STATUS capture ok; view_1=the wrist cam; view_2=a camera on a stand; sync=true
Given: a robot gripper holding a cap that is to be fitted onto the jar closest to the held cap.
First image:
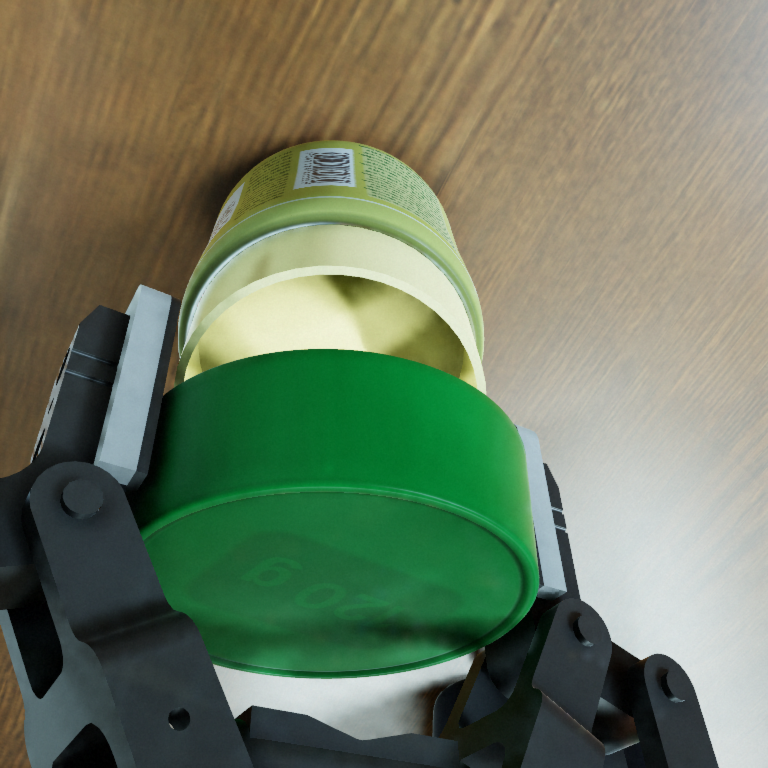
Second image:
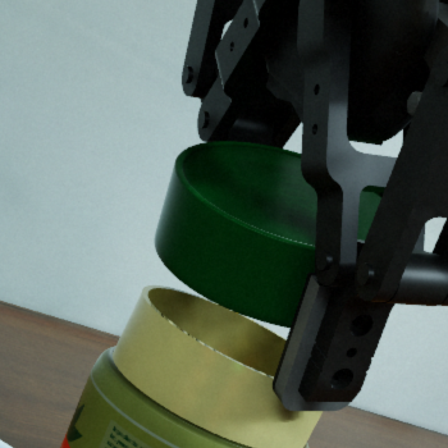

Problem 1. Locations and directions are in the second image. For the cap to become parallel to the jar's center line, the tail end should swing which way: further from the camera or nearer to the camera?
further
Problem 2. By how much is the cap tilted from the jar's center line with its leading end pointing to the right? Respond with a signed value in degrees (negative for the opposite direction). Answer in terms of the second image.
9
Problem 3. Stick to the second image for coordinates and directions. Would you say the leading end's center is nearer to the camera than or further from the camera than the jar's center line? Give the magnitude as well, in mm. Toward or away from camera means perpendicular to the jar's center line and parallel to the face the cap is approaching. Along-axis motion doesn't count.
0.3 mm nearer
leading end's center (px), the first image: (329, 480)
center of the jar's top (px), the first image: (331, 409)
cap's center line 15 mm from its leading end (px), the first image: (327, 557)
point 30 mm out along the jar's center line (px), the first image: (329, 508)
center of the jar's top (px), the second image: (241, 337)
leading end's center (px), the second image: (274, 268)
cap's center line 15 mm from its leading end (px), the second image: (288, 219)
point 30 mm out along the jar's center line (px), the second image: (288, 242)
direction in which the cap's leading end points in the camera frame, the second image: [-0.29, 0.79, 0.54]
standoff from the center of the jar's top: 22.1 mm
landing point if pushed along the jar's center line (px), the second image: (240, 336)
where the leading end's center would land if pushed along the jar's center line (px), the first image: (330, 411)
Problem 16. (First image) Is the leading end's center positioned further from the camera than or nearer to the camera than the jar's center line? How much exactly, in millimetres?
0.4 mm further
